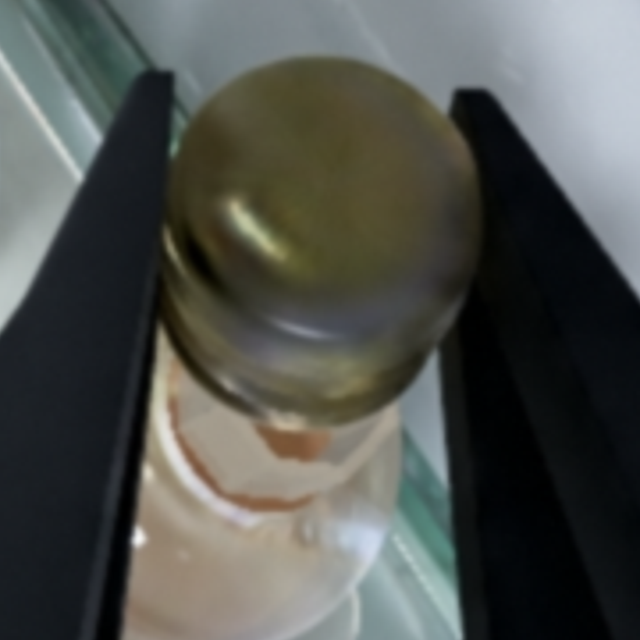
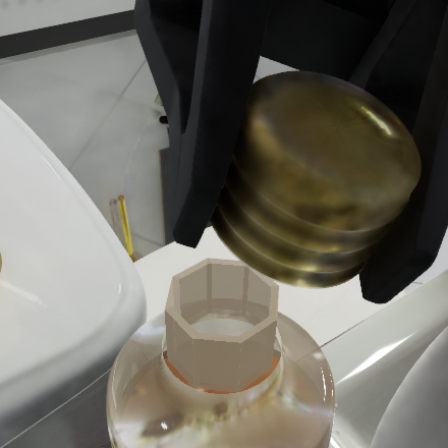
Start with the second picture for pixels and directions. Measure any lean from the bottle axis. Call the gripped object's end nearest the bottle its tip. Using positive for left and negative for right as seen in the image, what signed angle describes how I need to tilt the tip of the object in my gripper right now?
-15°
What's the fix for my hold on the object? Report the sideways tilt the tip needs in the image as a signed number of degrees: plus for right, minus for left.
15°
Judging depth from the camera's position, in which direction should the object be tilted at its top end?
Away from the camera's position
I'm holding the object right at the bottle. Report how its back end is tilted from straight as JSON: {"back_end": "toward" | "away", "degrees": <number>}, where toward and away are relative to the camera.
{"back_end": "toward", "degrees": 6}
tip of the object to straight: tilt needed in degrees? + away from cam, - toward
-6°
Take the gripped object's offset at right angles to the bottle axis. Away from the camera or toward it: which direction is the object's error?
Toward the camera.
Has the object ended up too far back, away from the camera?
No
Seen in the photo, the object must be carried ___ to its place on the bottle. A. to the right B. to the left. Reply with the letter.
B
